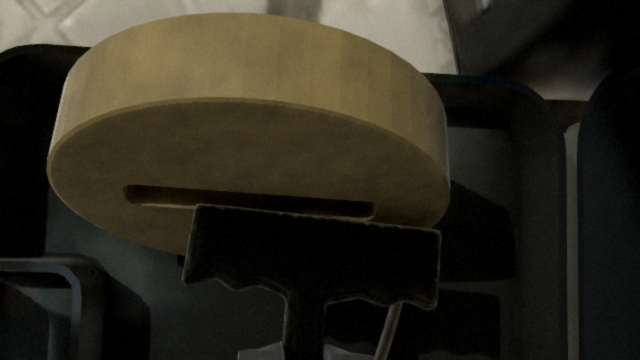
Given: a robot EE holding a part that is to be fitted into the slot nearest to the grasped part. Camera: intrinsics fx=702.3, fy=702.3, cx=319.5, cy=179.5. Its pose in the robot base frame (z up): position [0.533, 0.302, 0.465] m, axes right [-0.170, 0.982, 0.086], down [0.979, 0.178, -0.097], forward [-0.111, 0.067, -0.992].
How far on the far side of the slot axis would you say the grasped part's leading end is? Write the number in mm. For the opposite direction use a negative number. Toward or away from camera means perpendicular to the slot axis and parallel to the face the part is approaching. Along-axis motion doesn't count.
0.8
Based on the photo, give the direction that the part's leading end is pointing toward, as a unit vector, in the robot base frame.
[-0.98, -0.06, -0.20]
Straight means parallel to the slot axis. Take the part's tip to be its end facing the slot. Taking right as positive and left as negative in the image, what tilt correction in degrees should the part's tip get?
-3°
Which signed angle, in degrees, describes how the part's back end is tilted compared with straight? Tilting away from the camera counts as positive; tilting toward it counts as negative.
+8°
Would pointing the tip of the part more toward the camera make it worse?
Yes
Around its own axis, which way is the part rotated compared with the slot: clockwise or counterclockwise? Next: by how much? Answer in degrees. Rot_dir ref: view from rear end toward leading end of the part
1° counterclockwise
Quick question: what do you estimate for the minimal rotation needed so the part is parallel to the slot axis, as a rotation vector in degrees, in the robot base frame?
[0, -8, 3]
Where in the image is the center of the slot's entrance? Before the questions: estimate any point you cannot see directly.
[252, 203]
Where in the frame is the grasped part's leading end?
[318, 218]
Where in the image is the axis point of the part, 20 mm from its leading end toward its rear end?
[313, 277]
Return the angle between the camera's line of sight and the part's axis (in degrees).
76
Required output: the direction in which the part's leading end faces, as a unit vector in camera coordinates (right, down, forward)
[0.09, -0.95, 0.30]
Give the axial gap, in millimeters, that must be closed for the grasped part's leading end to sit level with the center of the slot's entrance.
3.8 mm
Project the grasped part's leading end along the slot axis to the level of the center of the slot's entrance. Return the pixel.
[319, 208]
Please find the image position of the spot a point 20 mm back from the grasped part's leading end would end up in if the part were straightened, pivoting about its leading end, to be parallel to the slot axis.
[316, 275]
